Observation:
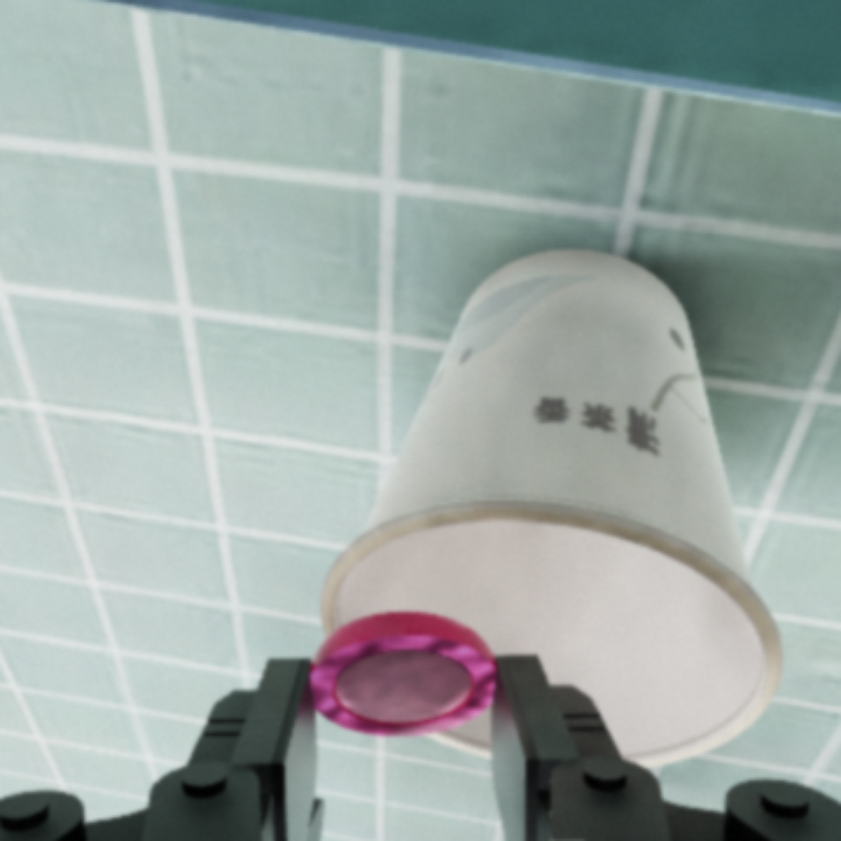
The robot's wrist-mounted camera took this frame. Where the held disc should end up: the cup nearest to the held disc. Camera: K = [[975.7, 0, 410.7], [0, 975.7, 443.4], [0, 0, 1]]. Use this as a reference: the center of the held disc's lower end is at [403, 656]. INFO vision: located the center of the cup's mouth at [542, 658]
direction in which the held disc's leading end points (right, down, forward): [-0.02, -0.70, 0.71]
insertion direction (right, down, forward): [0.18, -0.69, 0.71]
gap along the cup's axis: 5 mm
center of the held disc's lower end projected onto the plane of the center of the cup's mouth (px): [409, 628]
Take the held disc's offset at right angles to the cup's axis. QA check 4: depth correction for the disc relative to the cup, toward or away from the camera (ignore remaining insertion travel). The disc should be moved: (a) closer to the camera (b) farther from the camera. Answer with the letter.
b
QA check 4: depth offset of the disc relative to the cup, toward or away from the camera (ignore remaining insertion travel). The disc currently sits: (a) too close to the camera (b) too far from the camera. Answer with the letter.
a
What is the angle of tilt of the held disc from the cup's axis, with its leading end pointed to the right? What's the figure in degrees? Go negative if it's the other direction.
-11.4
